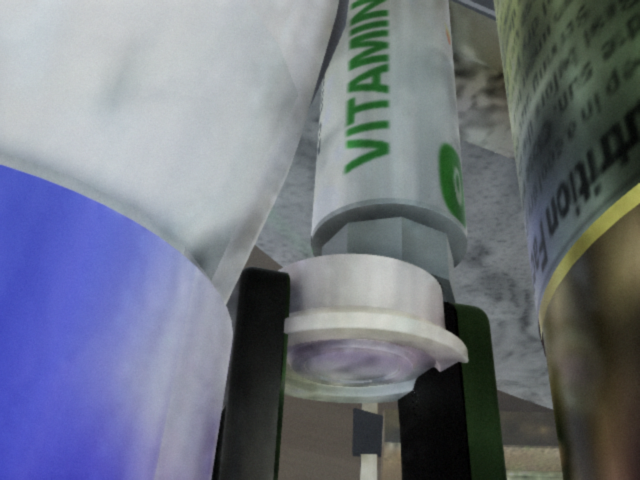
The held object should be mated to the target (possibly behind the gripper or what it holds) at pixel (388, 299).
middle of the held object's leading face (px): [352, 293]
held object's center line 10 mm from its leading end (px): [352, 352]
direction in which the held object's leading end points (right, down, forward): [0.02, -0.87, 0.50]
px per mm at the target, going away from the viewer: 2.8
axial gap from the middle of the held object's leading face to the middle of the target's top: 2.9 mm
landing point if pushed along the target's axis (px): [352, 278]

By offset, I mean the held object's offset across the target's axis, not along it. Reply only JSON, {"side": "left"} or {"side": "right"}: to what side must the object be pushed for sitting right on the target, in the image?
{"side": "right"}

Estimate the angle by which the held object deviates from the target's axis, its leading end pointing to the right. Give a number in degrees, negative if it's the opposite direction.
-1

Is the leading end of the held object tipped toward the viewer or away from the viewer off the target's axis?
toward

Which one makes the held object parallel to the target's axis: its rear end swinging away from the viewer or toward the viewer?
toward

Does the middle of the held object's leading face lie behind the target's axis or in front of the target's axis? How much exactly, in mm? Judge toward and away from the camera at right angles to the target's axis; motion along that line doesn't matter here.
in front, 7.1 mm

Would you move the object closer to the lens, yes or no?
No
